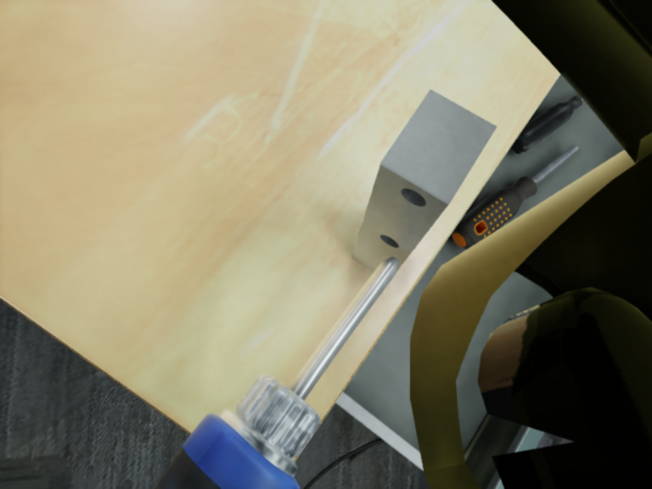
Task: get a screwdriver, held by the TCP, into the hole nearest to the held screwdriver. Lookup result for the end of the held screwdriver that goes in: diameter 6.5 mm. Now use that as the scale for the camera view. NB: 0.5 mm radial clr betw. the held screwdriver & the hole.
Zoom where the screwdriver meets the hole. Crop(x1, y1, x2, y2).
crop(310, 210, 440, 340)
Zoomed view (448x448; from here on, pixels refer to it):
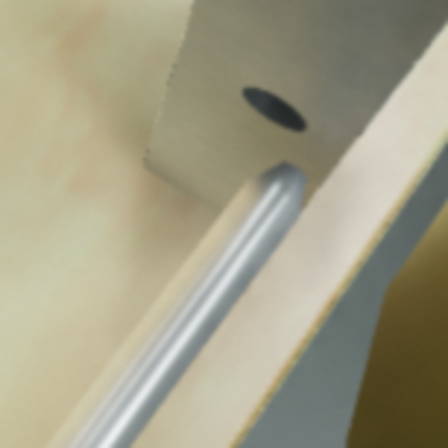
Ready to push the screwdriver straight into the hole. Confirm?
No. Swing the screwdriver's back end 4.4 degrees to the right and 4.9 degrees away from the viewer, pivoting on its leading end. Shift the screwdriver 5.0 mm to the left and 3.9 mm toward the viewer. Then push it straight in.
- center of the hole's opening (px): (274, 109)
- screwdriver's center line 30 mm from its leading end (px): (120, 402)
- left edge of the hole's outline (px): (242, 89)
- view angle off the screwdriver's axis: 67.8 degrees
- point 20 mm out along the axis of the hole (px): (169, 272)
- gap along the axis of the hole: 3.3 mm
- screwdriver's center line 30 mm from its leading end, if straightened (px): (137, 420)
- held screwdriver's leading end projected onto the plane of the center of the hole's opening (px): (310, 146)
